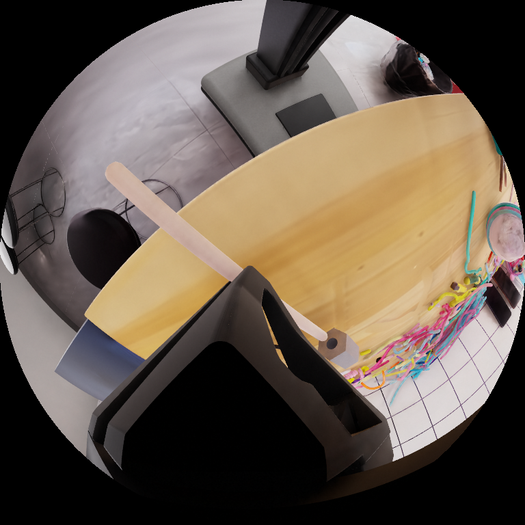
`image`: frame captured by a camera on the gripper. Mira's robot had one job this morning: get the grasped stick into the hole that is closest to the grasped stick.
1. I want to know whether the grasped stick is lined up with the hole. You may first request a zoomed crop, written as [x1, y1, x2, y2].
[280, 290, 380, 390]
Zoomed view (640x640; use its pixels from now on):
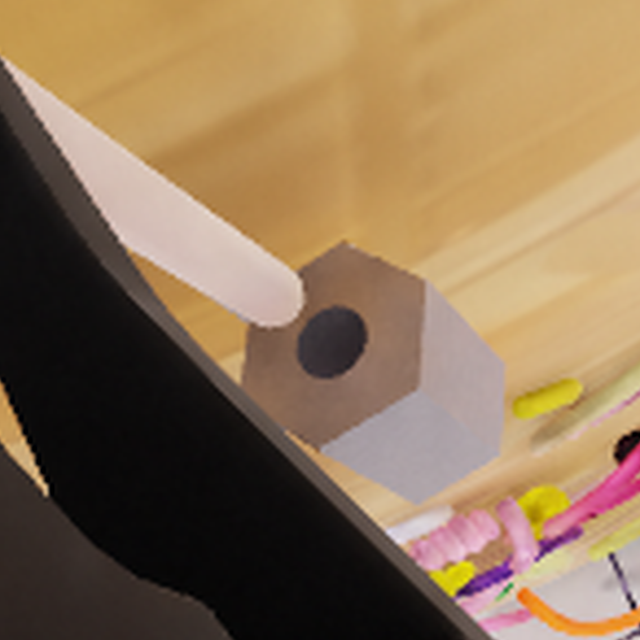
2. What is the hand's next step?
Tilt the grasped stick's back end 4° up in the image, pivoting on its leading end. Move the grasped stick 3.6 mm right and 5.7 mm down in the image. Then slide it straight in.
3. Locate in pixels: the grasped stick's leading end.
[283, 304]
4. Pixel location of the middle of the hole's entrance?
[331, 342]
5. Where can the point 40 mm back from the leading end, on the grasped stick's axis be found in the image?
[126, 196]
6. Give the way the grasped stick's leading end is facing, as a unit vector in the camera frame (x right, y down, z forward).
[0.63, 0.57, 0.53]
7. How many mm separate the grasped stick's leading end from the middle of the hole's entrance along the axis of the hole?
3.9 mm
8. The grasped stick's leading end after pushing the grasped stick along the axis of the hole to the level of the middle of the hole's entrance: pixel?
[296, 313]
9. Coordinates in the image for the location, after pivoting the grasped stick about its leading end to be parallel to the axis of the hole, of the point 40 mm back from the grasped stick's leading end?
[119, 172]
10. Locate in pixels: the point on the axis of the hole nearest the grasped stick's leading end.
[319, 333]
